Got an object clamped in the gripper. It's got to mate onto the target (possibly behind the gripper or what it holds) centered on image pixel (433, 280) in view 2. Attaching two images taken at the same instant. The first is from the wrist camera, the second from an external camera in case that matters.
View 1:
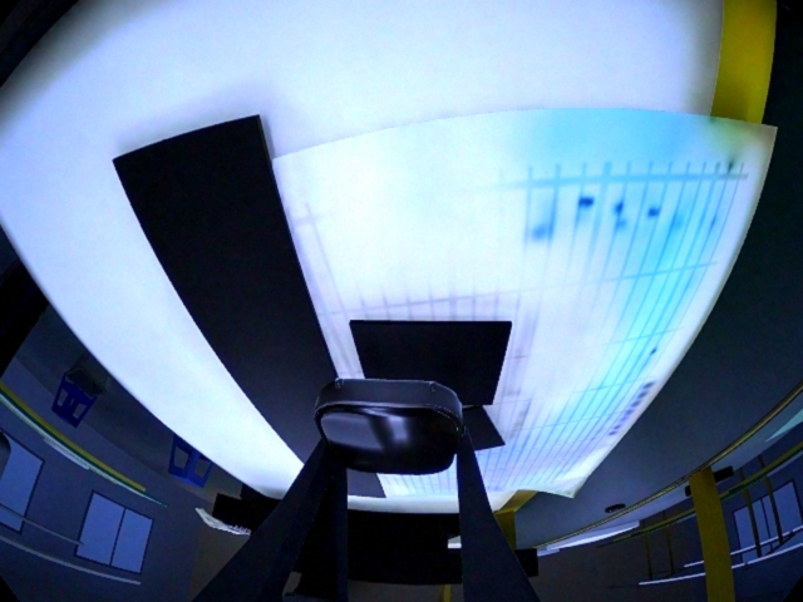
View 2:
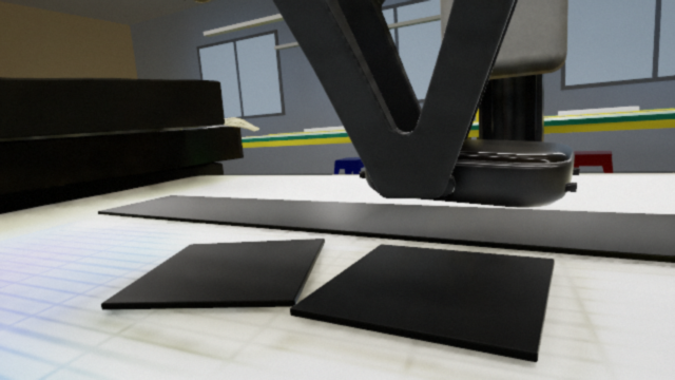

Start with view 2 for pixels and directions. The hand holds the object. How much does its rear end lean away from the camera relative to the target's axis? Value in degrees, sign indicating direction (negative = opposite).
-1
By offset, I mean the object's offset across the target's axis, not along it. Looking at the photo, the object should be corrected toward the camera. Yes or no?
Yes
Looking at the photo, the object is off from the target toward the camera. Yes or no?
No
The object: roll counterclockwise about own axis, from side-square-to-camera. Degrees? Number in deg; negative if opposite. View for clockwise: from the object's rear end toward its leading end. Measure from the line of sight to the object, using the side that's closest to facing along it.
-14
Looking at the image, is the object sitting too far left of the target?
No
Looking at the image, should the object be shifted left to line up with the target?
Yes
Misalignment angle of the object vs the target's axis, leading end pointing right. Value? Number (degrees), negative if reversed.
-3
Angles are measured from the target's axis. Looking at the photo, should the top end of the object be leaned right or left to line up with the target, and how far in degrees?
Left, 3°
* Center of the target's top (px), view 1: (432, 372)
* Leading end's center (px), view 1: (392, 415)
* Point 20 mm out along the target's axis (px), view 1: (432, 421)
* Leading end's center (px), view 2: (466, 191)
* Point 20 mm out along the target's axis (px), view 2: (430, 205)
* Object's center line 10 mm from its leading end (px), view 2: (467, 154)
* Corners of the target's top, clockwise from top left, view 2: (288, 308), (381, 242), (555, 258), (539, 359)
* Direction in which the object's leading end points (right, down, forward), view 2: [0.03, 0.98, 0.19]
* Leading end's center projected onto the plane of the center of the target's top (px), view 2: (468, 266)
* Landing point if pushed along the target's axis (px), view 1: (396, 363)
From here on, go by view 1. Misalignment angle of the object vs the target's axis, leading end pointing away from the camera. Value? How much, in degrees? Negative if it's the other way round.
3
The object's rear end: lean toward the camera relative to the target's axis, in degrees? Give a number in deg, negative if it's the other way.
3
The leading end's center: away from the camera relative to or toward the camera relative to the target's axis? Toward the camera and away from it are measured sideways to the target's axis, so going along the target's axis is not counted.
Toward
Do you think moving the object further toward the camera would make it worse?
Yes
